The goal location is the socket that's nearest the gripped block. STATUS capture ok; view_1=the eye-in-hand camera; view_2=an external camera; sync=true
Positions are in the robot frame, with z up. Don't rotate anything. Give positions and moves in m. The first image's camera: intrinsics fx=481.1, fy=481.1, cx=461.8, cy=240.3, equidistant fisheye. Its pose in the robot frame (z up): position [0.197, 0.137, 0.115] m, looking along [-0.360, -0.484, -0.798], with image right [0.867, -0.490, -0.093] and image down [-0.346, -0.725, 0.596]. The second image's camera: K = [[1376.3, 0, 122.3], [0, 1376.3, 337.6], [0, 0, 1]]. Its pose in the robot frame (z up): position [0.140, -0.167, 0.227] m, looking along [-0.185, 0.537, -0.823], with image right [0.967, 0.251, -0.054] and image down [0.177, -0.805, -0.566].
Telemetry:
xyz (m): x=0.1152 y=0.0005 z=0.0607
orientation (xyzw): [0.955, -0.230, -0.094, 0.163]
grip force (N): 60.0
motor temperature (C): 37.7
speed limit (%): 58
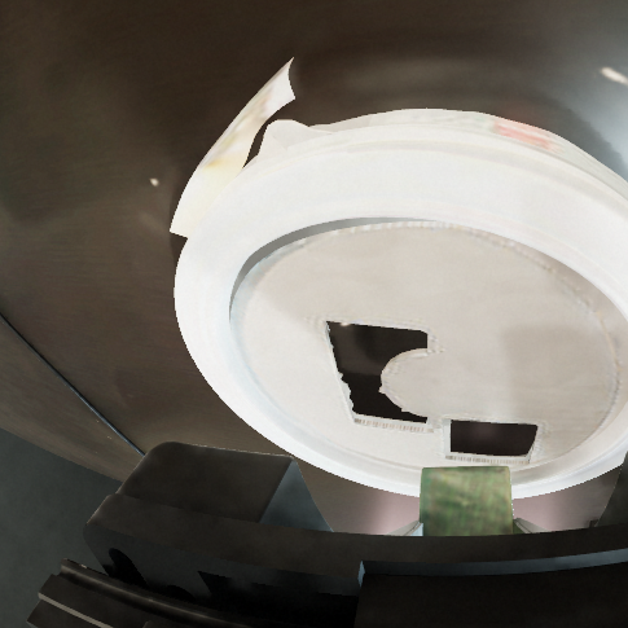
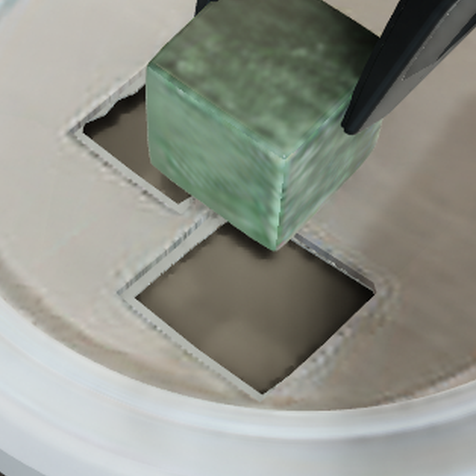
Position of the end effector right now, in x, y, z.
x=0.1152 y=0.0005 z=0.0607
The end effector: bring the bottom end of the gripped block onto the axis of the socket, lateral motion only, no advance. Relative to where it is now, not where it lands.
x=0.0005 y=-0.0138 z=0.0000
